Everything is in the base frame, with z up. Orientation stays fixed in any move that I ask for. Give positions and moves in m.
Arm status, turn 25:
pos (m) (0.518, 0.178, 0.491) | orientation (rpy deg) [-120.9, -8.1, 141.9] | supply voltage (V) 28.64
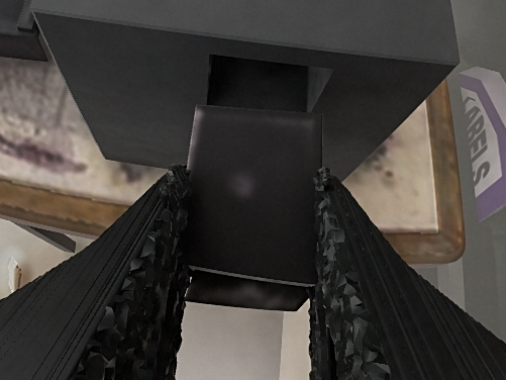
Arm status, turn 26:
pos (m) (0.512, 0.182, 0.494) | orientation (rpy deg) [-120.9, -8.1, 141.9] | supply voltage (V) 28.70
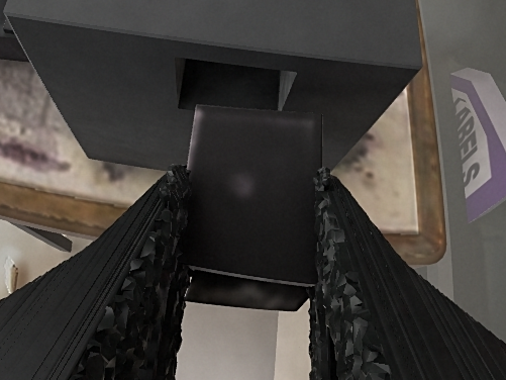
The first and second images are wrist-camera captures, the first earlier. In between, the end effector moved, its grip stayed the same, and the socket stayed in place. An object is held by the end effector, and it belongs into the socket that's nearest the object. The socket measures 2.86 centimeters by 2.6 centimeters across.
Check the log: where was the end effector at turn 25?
(0.518, 0.178, 0.491)
